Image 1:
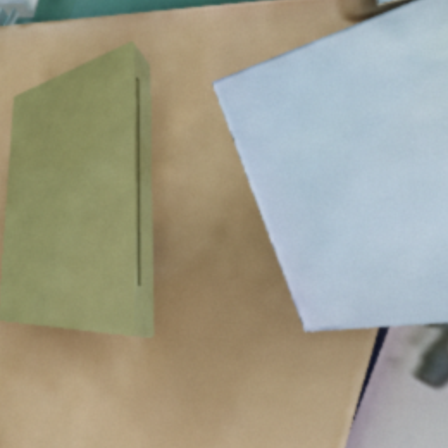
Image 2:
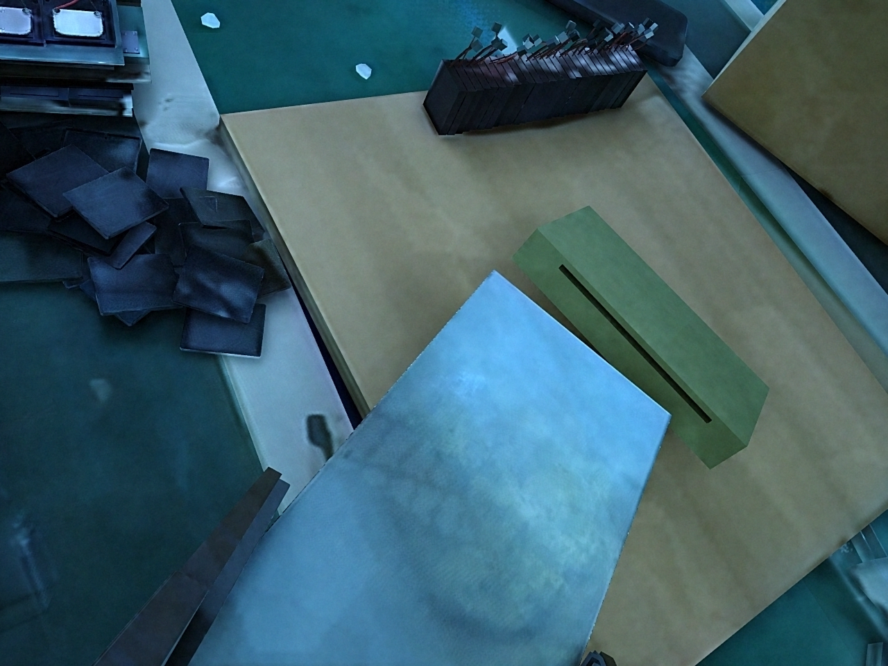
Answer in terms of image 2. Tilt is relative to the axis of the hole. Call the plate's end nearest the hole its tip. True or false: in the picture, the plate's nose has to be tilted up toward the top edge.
False
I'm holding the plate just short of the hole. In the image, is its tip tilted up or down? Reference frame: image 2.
Up
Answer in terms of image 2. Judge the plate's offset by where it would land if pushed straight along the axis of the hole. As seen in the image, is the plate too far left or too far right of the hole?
Too far left
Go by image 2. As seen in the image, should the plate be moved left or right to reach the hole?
Right
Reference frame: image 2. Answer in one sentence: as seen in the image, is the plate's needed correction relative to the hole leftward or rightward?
Its needed correction is rightward.
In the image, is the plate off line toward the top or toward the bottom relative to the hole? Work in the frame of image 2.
Toward the top
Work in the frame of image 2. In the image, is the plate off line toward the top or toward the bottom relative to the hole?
Toward the top
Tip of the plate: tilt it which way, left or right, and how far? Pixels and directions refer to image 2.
3° to the right
